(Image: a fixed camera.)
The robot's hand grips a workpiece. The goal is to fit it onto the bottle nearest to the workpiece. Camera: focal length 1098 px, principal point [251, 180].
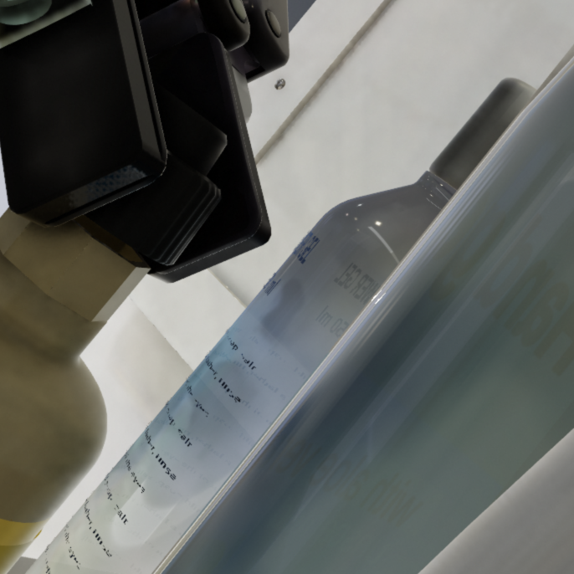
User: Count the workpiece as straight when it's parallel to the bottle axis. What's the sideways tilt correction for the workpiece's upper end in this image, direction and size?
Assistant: Right, 3°

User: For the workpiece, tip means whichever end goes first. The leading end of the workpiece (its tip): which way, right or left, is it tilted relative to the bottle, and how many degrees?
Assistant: Right, 3°

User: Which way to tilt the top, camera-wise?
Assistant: Toward the camera.
